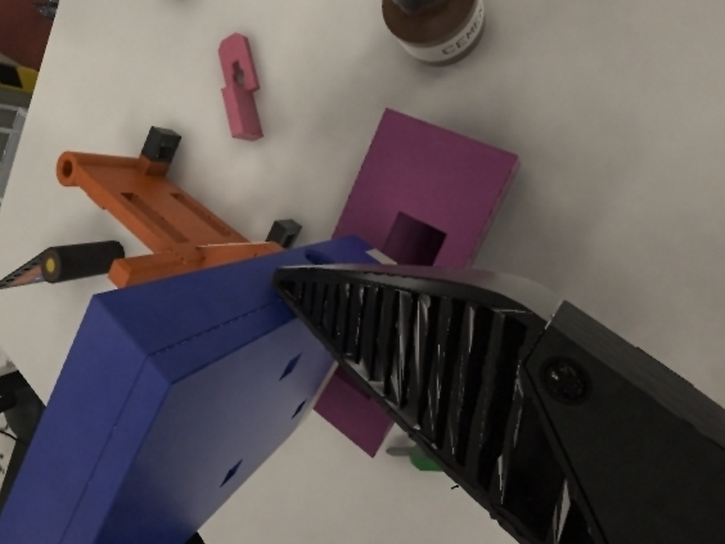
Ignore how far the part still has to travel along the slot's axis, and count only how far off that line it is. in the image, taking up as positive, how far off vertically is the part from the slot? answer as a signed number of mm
-7.6 mm

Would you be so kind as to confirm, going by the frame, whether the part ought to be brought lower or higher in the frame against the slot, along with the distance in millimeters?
Higher, 7.6 mm

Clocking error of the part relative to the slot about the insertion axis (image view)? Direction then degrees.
CW 6 deg

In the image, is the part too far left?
Yes

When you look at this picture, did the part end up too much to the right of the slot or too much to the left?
left

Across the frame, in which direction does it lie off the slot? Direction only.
left
